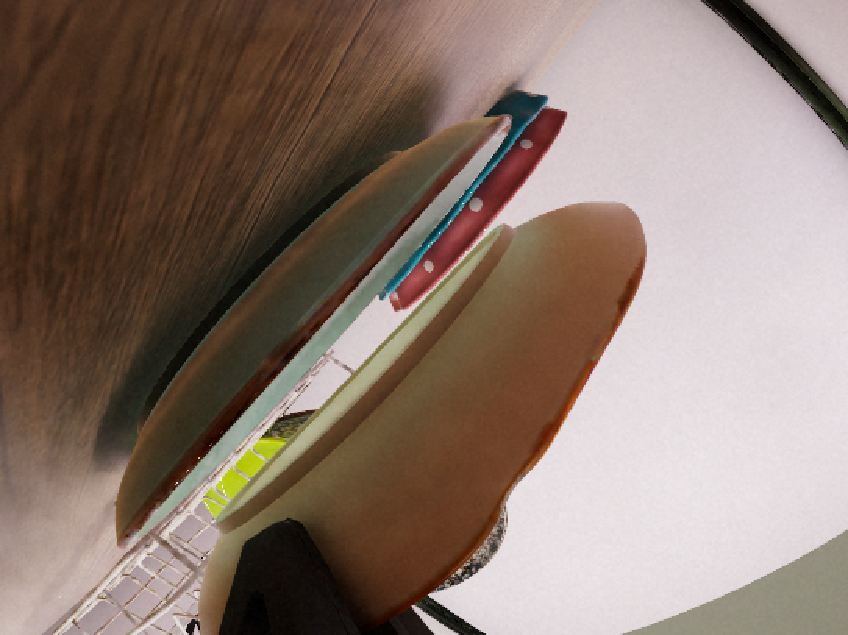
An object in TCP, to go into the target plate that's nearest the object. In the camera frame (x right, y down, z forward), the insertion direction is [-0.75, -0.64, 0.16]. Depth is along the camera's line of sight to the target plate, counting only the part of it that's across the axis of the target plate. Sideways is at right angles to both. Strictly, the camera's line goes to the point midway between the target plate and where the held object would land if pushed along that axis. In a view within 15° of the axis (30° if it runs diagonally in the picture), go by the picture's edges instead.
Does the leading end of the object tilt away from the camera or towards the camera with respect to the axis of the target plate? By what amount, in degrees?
0°
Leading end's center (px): (361, 373)
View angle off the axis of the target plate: 88°
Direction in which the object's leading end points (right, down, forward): [-0.72, -0.67, 0.18]
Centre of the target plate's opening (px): (323, 343)
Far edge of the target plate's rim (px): (329, 348)
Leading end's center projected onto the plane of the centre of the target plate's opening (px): (323, 340)
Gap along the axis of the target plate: 16.7 mm
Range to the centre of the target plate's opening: 19.7 cm
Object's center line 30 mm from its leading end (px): (425, 432)
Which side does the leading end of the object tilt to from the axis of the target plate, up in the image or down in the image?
Up
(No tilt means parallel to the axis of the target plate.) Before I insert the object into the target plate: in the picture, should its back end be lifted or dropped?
Lifted
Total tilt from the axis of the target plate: 2°
